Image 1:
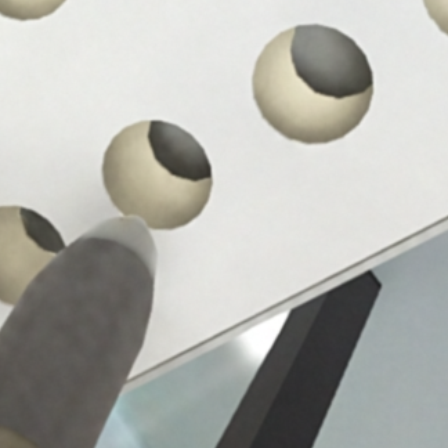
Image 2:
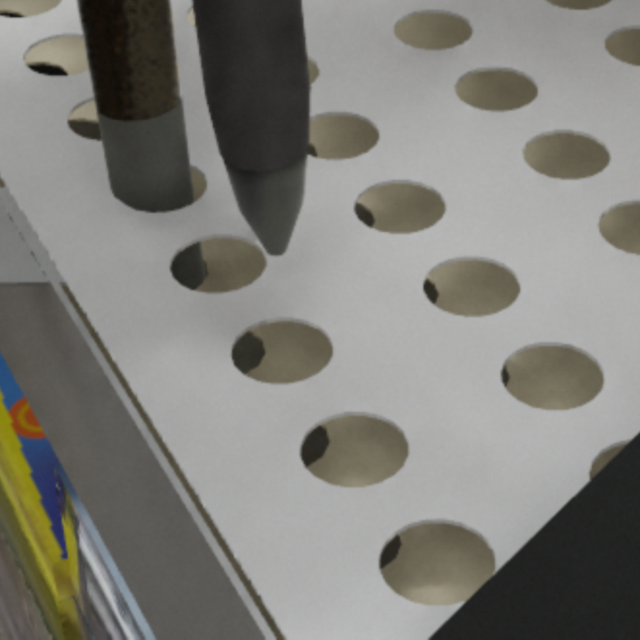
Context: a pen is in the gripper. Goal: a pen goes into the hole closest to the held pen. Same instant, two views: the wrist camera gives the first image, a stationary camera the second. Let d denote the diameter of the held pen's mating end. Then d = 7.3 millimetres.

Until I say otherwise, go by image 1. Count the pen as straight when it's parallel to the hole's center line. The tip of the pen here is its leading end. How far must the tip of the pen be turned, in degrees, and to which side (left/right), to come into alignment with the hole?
5 degrees, right

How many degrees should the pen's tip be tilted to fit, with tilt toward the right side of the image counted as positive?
5°

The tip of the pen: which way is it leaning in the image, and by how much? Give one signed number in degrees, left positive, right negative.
5°

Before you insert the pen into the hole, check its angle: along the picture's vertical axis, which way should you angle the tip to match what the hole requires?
Down

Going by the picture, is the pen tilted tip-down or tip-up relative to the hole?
tip-up

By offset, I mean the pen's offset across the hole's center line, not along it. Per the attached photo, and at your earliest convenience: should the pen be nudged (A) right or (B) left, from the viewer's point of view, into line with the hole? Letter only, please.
B

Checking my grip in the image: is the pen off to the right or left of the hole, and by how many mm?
Right, 3 mm
